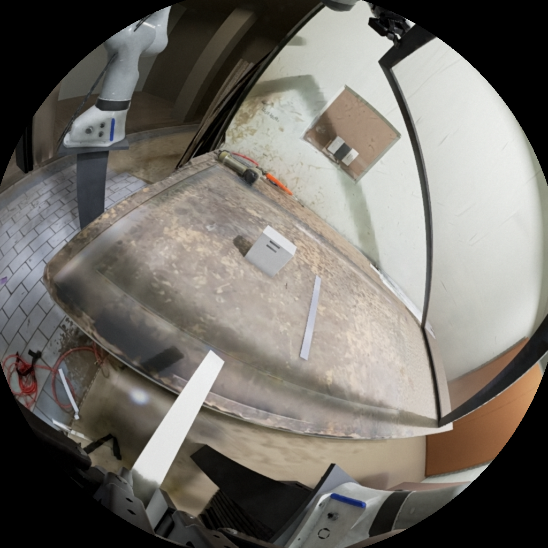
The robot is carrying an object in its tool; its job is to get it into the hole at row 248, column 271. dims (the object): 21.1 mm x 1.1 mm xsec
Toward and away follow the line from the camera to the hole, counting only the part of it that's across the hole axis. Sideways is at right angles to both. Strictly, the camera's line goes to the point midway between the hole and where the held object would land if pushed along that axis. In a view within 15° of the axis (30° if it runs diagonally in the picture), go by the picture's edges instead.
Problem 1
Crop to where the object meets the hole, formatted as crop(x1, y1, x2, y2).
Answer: crop(150, 210, 370, 430)
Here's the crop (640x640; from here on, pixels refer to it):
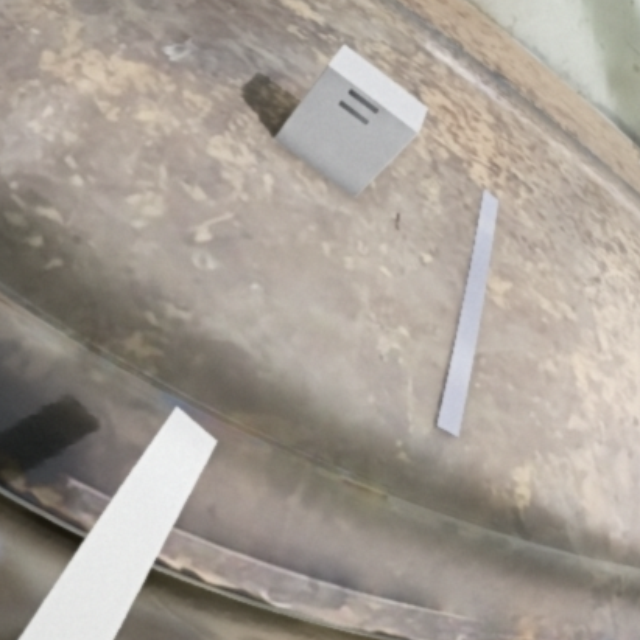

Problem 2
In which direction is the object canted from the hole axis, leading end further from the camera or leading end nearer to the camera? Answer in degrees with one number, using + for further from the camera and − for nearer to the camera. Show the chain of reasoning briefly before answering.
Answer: If it were straight, the object would be seen about 69° from end-on
It's seen about 39° from end-on
Its rear end leans 69 - 39 = 30° nearer to the camera, so its leading end points further from the camera
Answer: 30

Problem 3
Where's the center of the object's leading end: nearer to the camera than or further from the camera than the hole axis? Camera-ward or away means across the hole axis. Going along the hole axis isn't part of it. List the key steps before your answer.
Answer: Leading end at (196, 424), hole at (353, 112)
Gap along the axis ≈ 250.1 mm
Pushed straight in, it lands at (368, 103)
Its miss has a component of 15.8 px nearer to the camera
Scale that way ≈ 1.2 px/mm
Offset = 15.8 / 1.2 = 13.2 mm
Answer: Nearer

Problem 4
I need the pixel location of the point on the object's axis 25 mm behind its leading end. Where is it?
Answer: (174, 461)

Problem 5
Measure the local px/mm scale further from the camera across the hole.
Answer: 1.2

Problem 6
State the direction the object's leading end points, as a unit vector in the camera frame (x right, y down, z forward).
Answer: [0.07, -0.17, 0.98]

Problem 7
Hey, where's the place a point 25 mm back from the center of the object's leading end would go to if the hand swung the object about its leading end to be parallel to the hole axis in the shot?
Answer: (168, 478)
